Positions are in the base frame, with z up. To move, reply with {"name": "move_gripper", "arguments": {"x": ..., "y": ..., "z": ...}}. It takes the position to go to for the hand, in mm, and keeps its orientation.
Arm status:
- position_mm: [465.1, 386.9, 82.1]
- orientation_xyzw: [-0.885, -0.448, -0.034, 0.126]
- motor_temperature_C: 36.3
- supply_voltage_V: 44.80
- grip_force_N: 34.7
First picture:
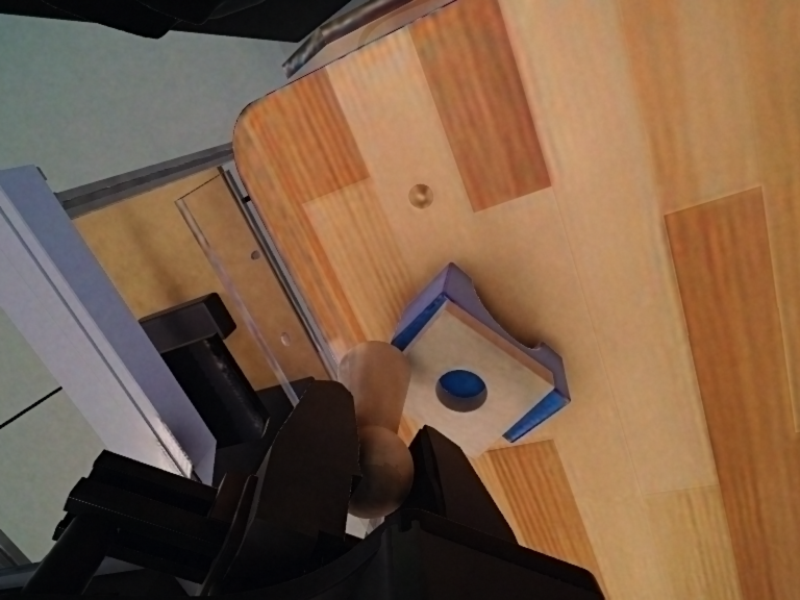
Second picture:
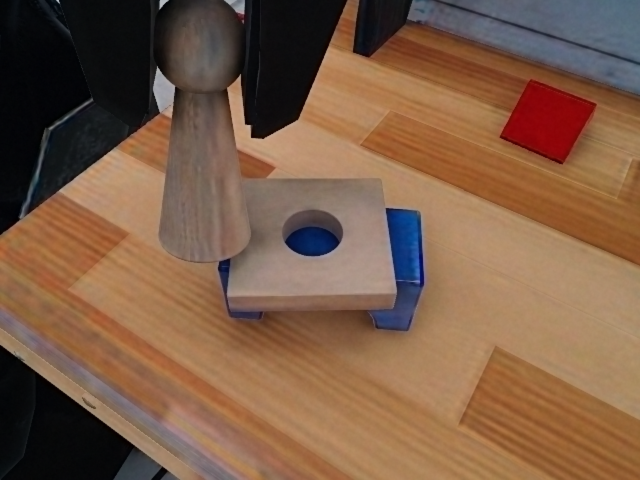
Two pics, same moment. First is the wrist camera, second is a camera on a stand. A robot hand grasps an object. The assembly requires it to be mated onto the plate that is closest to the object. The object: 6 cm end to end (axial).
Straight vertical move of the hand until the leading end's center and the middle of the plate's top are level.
{"name": "move_gripper", "arguments": {"x": 465.1, "y": 386.9, "z": 74.1}}

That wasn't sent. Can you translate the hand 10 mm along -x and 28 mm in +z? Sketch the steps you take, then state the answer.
Now at [465.1, 386.9, 82.1]
Move by [-10.0, 0.0, 28.0]
x: 465.1 - 10.0 = 455.1
y: 386.9 + 0.0 = 386.9
z: 82.1 + 28.0 = 110.1
Answer: {"name": "move_gripper", "arguments": {"x": 455.1, "y": 386.9, "z": 110.1}}
